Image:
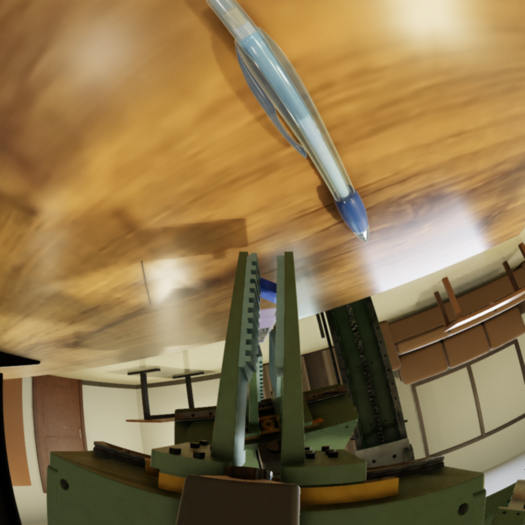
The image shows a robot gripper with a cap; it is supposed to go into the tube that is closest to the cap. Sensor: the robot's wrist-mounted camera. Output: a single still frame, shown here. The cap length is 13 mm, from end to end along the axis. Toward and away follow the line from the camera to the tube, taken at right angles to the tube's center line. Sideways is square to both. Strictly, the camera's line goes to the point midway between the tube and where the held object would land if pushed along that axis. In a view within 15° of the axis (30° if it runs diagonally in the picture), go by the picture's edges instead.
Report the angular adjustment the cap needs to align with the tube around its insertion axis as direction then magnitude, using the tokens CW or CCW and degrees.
CCW 38

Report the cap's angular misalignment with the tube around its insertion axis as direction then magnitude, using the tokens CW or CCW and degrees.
CW 38

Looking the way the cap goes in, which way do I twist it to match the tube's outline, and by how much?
Counterclockwise, 38°

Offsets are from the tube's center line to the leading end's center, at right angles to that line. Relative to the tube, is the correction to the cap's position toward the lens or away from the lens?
Toward the lens

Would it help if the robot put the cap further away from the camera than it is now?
No

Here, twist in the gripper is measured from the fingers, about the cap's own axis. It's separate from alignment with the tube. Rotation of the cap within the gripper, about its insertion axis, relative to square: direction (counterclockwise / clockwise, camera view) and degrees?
clockwise, 25°

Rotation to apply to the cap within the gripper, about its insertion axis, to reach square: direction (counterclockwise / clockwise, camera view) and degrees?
counterclockwise, 25°

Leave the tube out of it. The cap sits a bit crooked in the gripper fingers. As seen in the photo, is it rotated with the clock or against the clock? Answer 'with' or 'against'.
with

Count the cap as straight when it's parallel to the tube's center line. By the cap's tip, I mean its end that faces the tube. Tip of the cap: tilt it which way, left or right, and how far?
12° to the left

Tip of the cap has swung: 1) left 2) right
2

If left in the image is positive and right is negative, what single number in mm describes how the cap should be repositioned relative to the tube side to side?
-2.4 mm

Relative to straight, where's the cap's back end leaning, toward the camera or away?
It's leaning away from the camera.

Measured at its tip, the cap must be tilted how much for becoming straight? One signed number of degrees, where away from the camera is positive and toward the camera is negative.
+4°
